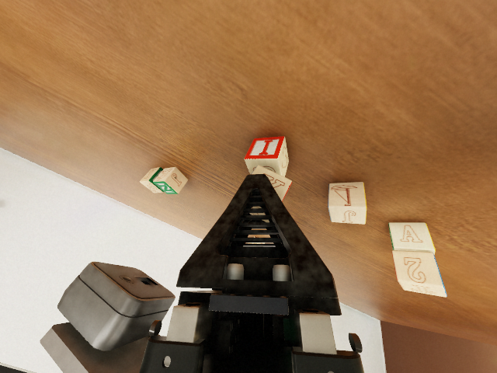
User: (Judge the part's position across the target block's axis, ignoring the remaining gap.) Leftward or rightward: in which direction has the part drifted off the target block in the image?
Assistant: Rightward

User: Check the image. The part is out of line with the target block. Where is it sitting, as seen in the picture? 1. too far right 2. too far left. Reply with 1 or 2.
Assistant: 1

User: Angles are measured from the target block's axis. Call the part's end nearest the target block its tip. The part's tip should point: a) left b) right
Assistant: a

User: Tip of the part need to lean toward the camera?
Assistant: No

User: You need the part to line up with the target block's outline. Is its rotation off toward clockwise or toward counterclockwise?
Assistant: It's off toward clockwise.
